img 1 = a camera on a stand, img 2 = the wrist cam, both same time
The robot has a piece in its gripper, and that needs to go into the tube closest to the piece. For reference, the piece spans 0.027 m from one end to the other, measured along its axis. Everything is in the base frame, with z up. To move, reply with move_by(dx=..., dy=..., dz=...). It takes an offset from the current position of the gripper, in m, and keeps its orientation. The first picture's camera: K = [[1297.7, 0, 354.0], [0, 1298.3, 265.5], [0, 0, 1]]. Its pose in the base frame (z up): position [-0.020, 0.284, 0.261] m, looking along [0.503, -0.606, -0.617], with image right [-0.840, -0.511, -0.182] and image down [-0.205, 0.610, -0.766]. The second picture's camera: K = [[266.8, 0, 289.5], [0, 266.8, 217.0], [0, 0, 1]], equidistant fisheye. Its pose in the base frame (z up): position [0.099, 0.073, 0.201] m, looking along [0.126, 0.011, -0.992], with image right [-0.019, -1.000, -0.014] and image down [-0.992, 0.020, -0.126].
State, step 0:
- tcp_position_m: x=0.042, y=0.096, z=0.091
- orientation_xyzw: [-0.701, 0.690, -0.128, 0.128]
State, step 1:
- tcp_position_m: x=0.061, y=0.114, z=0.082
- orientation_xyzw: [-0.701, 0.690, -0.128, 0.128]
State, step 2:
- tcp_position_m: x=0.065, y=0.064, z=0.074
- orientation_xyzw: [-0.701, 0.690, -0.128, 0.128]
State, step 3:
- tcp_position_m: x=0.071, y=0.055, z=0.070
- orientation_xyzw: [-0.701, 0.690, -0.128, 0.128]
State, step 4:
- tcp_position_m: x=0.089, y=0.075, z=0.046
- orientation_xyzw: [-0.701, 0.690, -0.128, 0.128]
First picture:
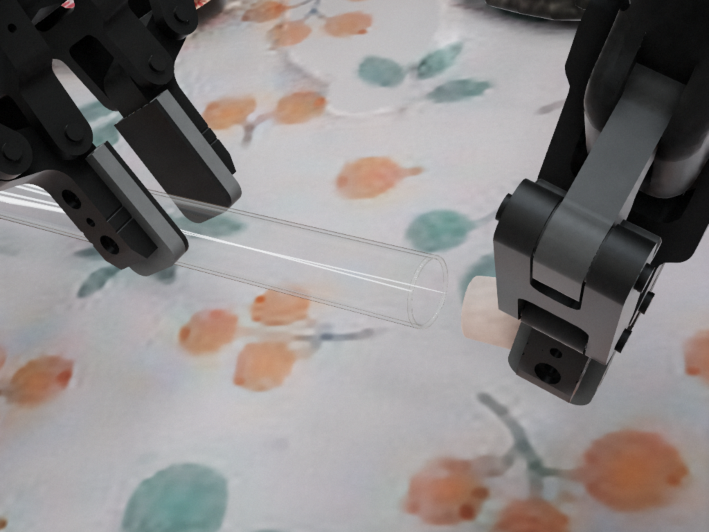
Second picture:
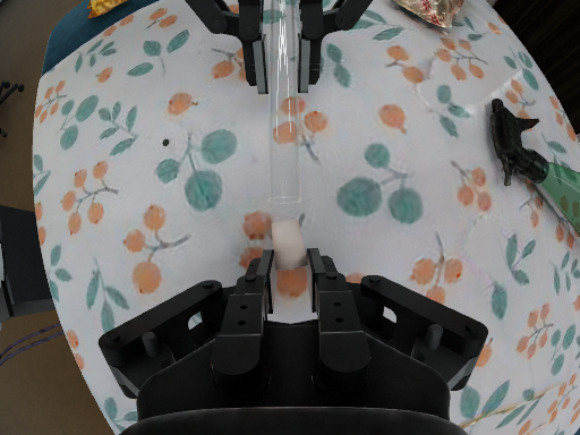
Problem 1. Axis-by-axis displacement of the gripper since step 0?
x=0.047, y=-0.021, z=-0.045
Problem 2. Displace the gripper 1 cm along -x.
move_by(dx=-0.010, dy=0.000, dz=0.000)
